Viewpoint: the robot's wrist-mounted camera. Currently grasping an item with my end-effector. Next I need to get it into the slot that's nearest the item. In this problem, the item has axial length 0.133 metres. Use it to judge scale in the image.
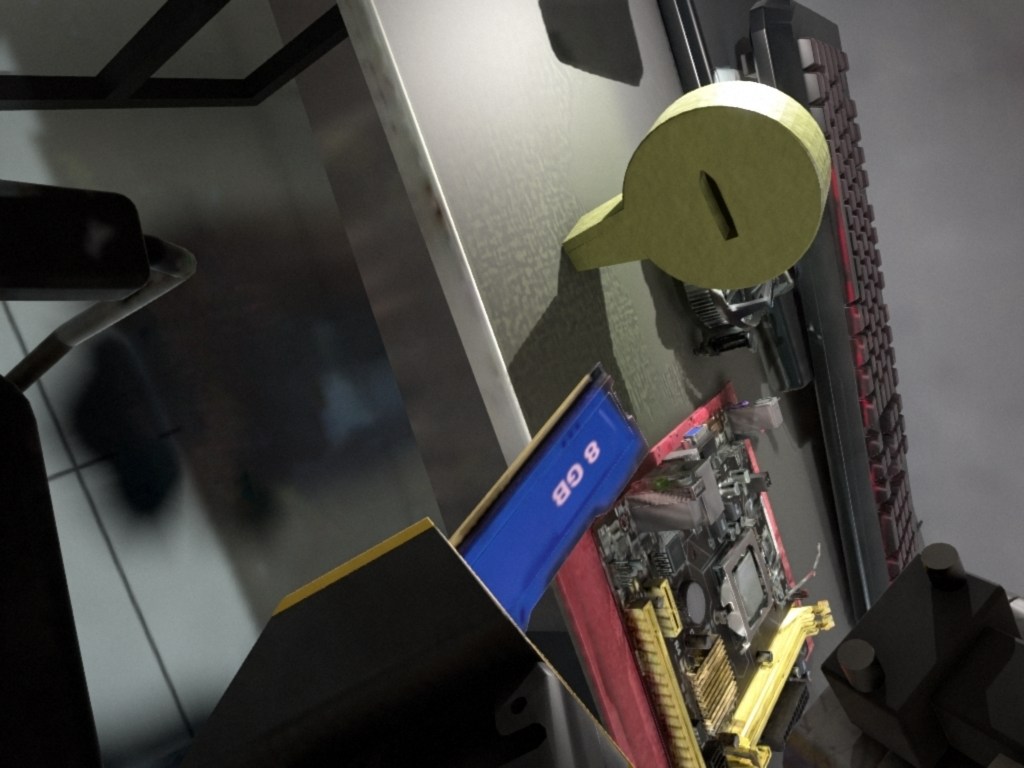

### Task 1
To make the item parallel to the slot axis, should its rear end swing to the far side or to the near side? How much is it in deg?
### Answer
6.5° to the near side
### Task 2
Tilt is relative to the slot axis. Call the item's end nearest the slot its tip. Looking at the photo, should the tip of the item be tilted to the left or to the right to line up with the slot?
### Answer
To the left.
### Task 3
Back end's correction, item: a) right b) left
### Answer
a
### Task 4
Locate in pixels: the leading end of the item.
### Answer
(621, 405)
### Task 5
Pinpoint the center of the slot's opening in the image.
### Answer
(717, 205)
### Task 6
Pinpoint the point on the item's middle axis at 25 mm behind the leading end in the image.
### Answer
(580, 460)
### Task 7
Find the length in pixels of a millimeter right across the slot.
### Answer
2.4
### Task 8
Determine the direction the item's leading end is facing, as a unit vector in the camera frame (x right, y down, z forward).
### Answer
[0.55, -0.60, 0.57]
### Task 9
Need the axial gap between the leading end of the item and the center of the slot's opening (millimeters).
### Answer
137.2
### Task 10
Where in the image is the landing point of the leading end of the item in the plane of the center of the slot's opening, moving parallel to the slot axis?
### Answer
(716, 205)
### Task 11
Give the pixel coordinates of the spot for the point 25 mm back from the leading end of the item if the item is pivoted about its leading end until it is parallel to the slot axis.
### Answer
(595, 461)
